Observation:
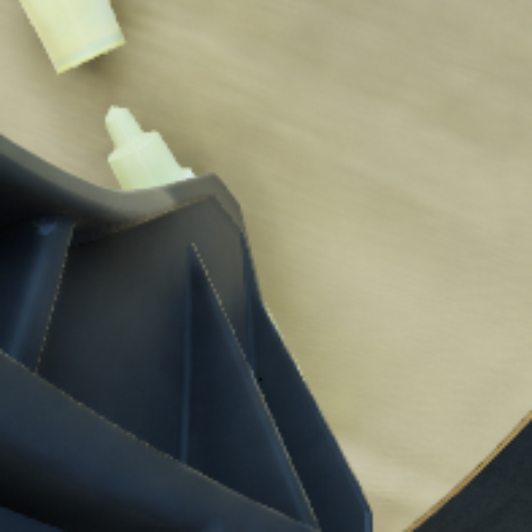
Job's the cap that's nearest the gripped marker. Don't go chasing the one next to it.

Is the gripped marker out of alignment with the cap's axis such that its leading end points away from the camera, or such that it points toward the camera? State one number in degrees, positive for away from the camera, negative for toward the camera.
1
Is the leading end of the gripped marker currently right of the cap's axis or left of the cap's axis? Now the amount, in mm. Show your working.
Leading end at x=110, y=106, cap at x=92, y=58
Gap along the axis ≈ 10.4 mm
Pushed straight in, it lands at x=89, y=59
Its miss has a component of 3.2 px left
Scale that way ≈ 4.91 px/mm
Offset = 3.2 / 4.91 = 0.7 mm
=> 0.7 mm left
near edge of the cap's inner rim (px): x=92, y=58
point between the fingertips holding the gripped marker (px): x=180, y=205
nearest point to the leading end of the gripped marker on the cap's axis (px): x=112, y=103
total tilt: 5°
